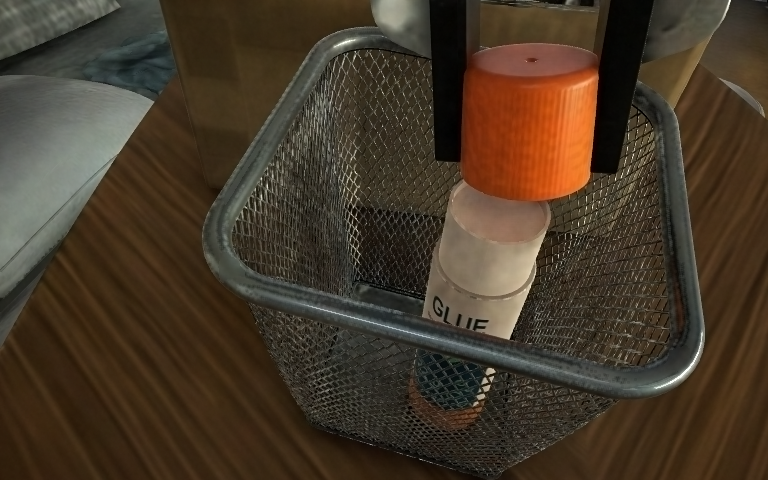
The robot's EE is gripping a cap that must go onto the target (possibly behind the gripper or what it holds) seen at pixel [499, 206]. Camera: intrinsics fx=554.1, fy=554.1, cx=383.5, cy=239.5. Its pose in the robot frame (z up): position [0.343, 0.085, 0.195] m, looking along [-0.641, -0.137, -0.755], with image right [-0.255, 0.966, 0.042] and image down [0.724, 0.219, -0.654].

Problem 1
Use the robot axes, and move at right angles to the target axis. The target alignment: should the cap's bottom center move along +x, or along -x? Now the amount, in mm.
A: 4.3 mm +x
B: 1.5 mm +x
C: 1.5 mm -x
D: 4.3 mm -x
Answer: B
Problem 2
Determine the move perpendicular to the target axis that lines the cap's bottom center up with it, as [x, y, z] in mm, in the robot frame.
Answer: [1.5, -3.0, 0.0]
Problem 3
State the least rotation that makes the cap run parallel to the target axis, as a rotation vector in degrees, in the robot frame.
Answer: [-10, 14, 0]
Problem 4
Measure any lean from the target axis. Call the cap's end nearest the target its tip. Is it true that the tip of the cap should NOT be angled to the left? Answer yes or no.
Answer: no
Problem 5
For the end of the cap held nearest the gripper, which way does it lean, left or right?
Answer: left
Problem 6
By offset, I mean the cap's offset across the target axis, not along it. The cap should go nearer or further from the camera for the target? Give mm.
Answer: Nearer, 1.7 mm.
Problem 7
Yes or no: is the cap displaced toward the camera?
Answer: No
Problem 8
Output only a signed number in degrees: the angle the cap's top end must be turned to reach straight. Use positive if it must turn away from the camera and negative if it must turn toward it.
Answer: -13
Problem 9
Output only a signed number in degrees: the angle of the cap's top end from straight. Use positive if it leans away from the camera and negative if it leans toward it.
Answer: 13
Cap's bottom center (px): (523, 171)
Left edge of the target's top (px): (450, 192)
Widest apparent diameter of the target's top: 103 px
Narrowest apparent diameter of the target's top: 70 px
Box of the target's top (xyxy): [448, 172, 550, 245]
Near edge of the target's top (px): (488, 242)
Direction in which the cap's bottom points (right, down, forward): [0.07, 0.84, 0.54]
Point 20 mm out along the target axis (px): (518, 139)
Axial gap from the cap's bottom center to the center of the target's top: 10.6 mm
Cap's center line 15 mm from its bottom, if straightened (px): (540, 115)
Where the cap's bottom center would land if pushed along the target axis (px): (513, 204)
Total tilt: 17°
